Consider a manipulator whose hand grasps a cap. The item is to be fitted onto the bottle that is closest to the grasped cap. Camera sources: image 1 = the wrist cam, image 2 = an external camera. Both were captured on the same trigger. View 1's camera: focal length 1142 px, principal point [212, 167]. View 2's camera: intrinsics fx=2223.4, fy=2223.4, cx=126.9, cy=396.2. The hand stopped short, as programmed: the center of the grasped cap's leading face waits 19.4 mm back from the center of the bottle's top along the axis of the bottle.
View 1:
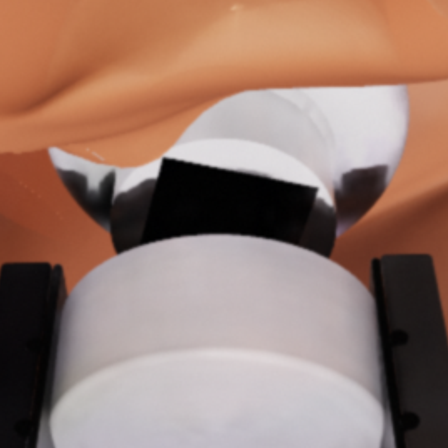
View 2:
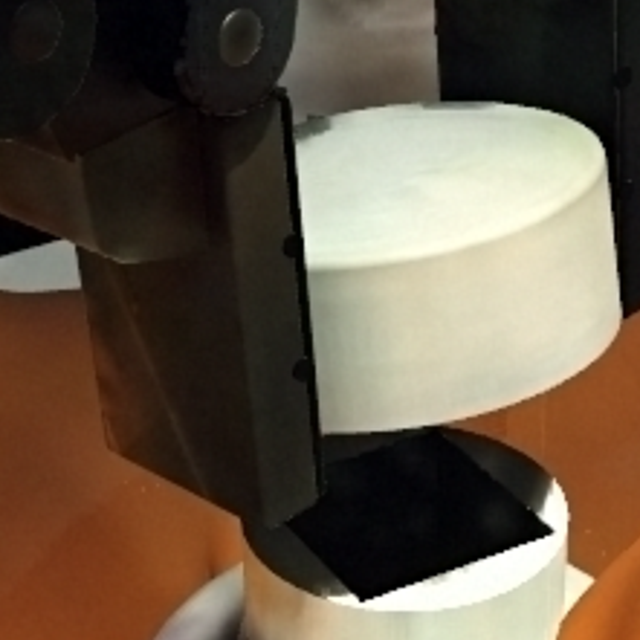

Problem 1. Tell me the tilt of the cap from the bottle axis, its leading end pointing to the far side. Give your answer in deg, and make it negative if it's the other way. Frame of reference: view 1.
-10
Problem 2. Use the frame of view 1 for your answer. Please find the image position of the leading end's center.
[220, 335]
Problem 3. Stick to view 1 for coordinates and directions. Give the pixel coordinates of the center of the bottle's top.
[223, 230]
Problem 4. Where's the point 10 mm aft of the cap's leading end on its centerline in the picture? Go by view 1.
[219, 407]
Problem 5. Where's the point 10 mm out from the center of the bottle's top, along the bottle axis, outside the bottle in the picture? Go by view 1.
[222, 281]
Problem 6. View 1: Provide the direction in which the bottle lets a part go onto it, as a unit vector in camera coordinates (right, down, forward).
[0.02, -0.61, 0.79]
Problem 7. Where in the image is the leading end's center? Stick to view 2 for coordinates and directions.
[400, 334]
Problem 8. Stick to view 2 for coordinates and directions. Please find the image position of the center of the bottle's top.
[402, 511]
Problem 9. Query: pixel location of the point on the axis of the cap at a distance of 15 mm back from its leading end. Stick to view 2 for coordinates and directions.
[377, 178]
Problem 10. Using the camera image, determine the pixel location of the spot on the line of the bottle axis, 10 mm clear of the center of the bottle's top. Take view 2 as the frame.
[402, 422]
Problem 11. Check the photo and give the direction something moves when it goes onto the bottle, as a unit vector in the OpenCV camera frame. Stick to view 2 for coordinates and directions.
[0.07, 0.85, 0.53]
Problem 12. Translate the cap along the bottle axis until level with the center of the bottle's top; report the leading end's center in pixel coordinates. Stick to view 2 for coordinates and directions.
[401, 510]
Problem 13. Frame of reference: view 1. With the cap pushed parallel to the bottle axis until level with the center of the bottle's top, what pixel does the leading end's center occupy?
[222, 231]
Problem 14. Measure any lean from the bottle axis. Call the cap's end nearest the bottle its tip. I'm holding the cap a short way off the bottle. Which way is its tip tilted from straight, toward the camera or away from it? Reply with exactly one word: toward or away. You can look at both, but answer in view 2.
toward
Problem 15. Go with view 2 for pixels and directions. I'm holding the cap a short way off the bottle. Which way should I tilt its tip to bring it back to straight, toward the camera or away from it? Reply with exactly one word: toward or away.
away
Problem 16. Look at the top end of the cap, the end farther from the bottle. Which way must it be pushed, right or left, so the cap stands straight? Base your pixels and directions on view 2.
Right
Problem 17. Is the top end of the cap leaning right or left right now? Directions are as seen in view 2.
Left
